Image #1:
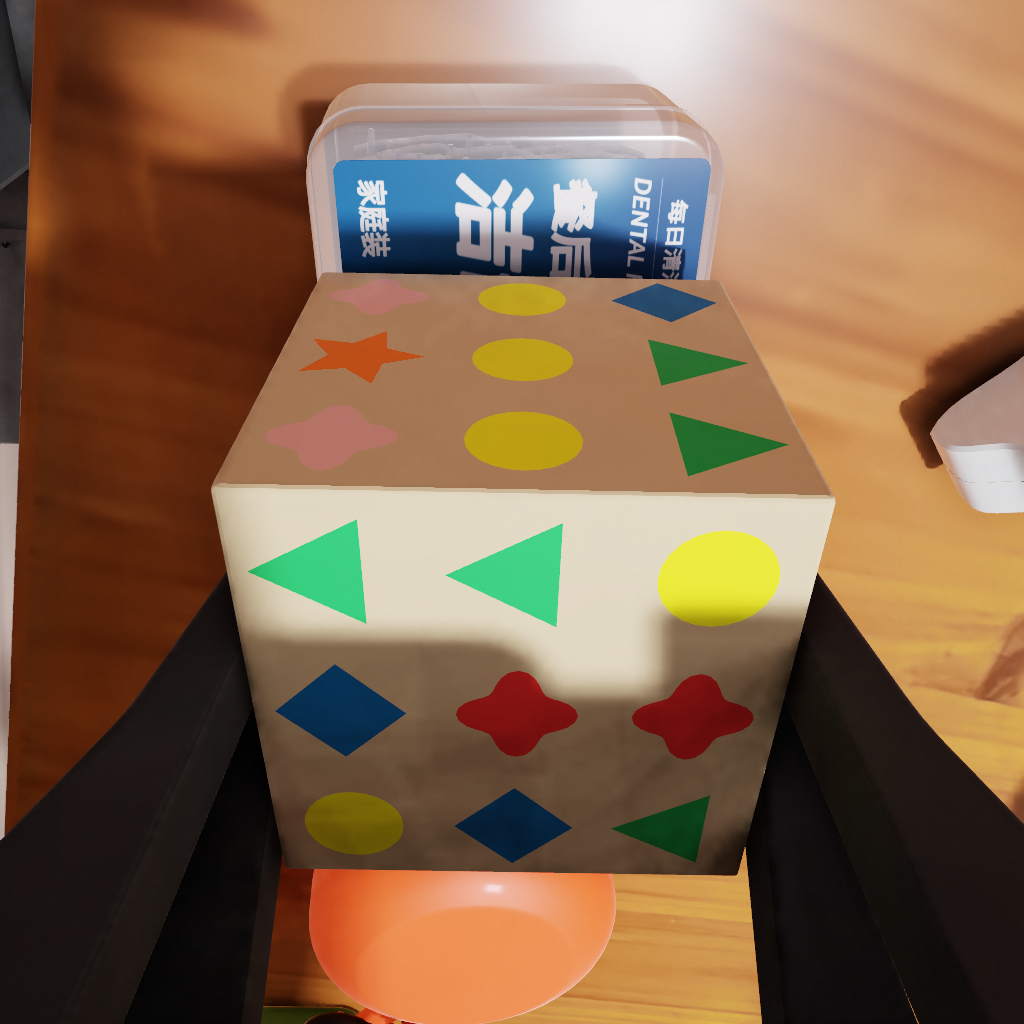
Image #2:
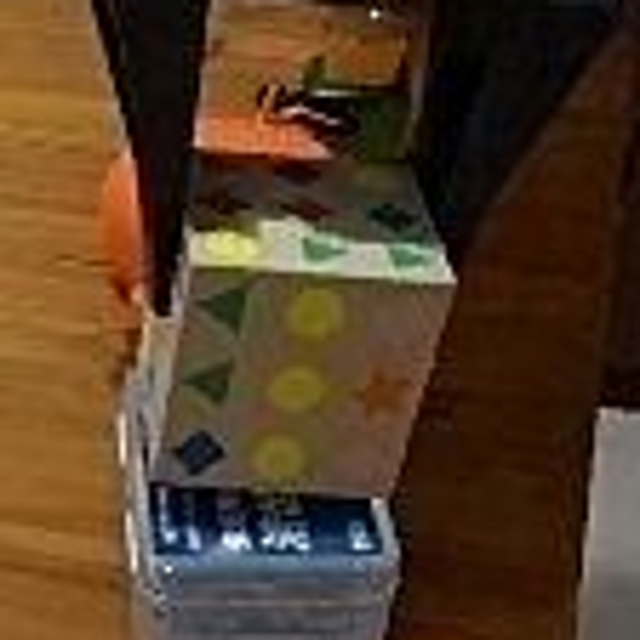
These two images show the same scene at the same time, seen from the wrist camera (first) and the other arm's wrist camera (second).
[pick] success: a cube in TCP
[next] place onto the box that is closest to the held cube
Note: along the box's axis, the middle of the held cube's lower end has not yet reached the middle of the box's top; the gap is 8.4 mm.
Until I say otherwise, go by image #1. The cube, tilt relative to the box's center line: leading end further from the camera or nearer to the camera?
further
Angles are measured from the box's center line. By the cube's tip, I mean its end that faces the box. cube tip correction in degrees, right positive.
-5
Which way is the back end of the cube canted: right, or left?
It's canted left.
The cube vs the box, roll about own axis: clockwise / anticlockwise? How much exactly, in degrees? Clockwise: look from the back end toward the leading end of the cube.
0°
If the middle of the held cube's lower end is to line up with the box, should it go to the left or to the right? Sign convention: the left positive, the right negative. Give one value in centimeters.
-0.06
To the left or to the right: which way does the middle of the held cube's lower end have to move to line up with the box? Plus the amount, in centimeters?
right, 0.06 cm
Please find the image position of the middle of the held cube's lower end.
[517, 448]
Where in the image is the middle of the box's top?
[515, 418]
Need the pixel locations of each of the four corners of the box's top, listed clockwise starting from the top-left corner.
[298, 125], [734, 123], [662, 618], [355, 633]
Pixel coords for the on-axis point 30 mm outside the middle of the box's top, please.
[535, 527]
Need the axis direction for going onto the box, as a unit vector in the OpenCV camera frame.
[-0.09, -0.57, 0.82]
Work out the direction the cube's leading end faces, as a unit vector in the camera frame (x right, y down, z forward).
[0.00, -0.56, 0.83]
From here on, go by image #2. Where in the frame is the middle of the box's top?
[253, 456]
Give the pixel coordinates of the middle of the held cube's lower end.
[258, 425]
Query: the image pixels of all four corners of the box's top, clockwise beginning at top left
[122, 362], [346, 360], [407, 566], [144, 568]
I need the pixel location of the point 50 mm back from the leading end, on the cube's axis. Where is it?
[302, 231]
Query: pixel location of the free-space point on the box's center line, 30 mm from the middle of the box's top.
[265, 346]
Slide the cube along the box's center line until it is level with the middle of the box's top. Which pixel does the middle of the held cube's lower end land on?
[254, 454]
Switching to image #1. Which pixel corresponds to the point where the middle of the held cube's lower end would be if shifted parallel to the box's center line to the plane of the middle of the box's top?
[512, 421]
